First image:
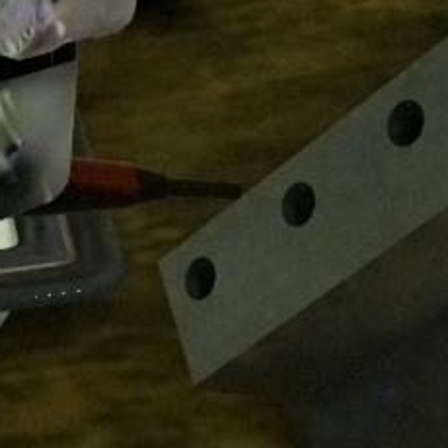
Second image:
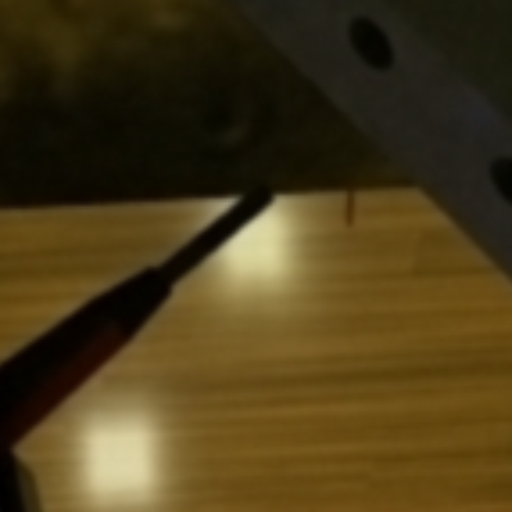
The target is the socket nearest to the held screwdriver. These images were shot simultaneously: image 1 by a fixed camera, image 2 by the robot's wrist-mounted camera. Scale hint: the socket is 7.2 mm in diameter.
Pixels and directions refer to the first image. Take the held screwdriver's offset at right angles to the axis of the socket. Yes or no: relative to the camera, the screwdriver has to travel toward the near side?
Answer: No

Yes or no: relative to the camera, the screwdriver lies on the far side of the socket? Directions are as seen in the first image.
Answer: No
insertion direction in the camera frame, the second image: [0.77, -0.62, 0.16]

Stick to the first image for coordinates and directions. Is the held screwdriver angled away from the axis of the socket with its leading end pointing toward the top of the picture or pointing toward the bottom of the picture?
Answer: up

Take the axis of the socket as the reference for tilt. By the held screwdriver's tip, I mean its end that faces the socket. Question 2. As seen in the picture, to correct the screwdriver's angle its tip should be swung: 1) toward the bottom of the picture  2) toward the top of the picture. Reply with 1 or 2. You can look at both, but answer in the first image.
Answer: 1
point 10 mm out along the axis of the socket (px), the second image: (308, 92)
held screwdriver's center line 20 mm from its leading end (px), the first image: (142, 184)
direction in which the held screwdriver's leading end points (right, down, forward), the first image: [0.75, 0.00, 0.66]
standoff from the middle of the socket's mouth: 20.4 mm
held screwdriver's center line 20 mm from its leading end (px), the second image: (138, 299)

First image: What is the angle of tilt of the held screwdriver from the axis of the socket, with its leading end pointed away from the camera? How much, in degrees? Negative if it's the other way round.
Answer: 4

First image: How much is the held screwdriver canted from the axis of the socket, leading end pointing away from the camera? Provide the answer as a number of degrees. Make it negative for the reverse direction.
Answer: 4
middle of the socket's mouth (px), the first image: (298, 204)
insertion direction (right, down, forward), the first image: [0.78, 0.12, 0.62]
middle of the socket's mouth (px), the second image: (370, 43)
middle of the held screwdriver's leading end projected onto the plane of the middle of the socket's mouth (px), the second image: (392, 93)
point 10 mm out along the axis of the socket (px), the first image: (253, 194)
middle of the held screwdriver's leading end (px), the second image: (266, 192)
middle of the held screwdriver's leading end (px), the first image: (235, 191)

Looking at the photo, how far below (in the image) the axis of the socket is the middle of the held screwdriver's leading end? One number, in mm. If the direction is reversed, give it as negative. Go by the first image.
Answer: 0.1
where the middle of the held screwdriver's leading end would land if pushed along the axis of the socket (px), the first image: (328, 211)

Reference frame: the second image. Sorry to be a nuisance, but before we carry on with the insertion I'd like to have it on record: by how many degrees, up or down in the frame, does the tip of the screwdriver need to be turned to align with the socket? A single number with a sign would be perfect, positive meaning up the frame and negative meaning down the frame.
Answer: -2°

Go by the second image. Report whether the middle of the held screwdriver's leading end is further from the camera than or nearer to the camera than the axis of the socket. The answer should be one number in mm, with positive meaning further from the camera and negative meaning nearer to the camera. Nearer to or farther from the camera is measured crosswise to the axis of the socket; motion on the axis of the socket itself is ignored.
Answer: 2.7

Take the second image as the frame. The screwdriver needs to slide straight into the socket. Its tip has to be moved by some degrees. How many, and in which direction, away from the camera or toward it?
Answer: 7 degrees, away from the camera.
